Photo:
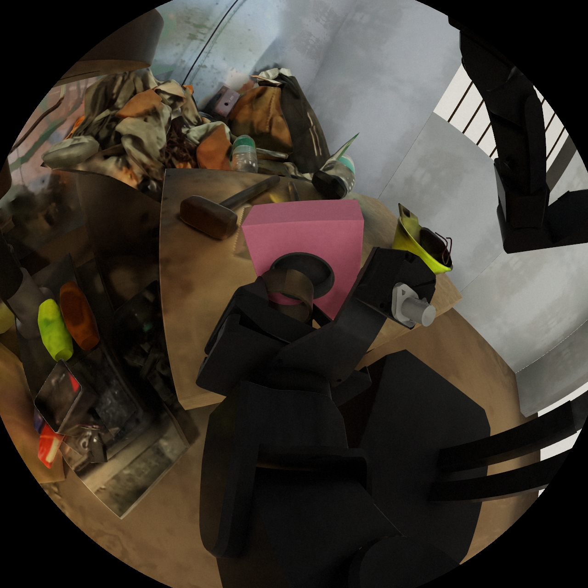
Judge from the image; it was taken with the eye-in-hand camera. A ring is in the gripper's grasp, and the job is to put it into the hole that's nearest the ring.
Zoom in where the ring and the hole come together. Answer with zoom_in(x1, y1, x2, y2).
zoom_in(220, 200, 360, 340)
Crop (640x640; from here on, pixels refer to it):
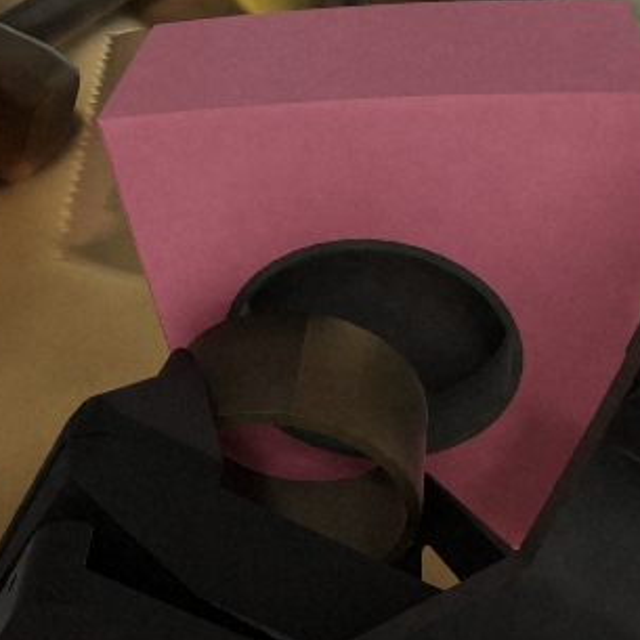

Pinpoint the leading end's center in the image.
(297, 406)

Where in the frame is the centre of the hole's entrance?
(371, 360)

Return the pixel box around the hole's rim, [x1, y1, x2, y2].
[233, 249, 511, 452]

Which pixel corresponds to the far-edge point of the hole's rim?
(354, 450)

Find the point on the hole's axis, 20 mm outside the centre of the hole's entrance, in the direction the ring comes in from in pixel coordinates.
(362, 431)

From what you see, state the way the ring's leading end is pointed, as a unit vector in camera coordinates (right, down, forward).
[0.10, -0.74, 0.66]

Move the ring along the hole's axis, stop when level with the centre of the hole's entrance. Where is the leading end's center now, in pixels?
(299, 397)

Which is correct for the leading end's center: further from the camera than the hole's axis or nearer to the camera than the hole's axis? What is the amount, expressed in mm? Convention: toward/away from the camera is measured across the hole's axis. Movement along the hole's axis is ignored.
further, 14.5 mm

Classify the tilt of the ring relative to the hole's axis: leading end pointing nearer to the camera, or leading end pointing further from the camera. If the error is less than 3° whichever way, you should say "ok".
ok

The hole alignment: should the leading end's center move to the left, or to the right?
right

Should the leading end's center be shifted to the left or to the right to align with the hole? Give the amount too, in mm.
right, 13.9 mm

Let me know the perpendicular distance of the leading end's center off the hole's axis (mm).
20.1 mm
